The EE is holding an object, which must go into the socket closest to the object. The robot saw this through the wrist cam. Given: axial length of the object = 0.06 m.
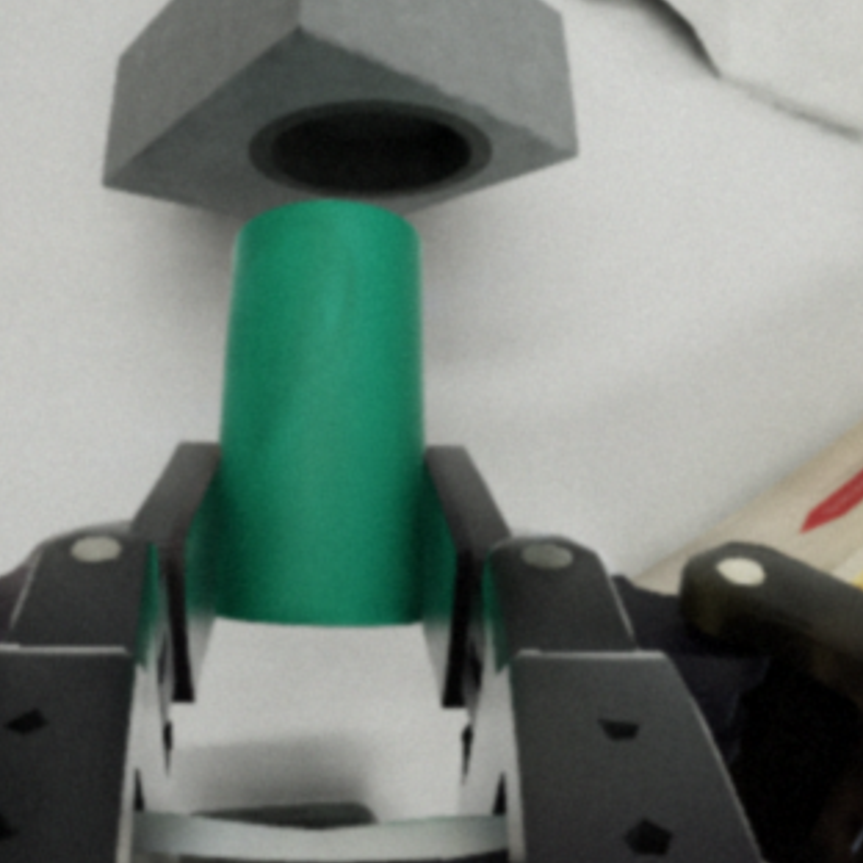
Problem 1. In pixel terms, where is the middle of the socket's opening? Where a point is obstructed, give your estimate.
(369, 157)
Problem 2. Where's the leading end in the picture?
(328, 244)
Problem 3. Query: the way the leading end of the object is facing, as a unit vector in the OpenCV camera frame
[0.03, -0.94, 0.35]
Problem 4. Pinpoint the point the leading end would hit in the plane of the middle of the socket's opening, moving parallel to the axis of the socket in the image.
(330, 143)
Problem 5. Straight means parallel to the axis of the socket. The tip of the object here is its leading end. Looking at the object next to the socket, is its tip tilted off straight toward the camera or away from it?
Its tip is tilted off away from the camera.
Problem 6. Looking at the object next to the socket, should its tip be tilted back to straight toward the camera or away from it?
Its tip should be tilted back toward the camera.
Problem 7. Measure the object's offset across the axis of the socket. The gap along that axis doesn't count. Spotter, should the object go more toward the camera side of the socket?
No
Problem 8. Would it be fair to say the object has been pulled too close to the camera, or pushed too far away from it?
pulled
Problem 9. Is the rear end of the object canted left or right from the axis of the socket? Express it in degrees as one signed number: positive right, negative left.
0
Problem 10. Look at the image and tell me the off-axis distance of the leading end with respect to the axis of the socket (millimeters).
9 mm
